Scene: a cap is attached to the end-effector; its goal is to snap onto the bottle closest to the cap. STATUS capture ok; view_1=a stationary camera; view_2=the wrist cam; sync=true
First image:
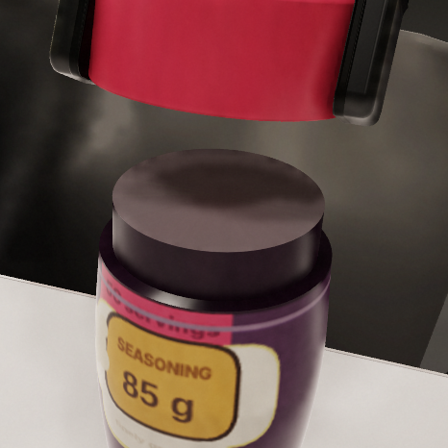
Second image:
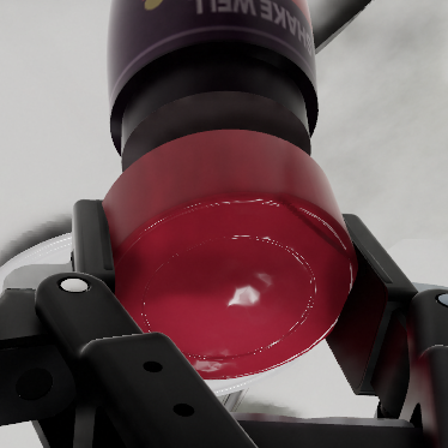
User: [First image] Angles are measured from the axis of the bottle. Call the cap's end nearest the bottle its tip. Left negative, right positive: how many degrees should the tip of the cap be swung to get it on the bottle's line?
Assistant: 5°
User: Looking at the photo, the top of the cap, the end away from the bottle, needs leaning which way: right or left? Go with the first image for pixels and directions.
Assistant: left
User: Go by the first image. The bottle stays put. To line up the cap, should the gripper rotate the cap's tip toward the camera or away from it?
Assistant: Rotate the tip 12° away from the camera.
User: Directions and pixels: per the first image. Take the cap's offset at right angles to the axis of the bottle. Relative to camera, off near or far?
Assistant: Far
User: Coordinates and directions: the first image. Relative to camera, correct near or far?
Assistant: Near
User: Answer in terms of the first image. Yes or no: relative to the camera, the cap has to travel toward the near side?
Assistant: Yes
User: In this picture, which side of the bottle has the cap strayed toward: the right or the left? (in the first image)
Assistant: It has strayed toward the left.
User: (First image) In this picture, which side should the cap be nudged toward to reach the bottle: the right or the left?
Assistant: It should be nudged toward the right.
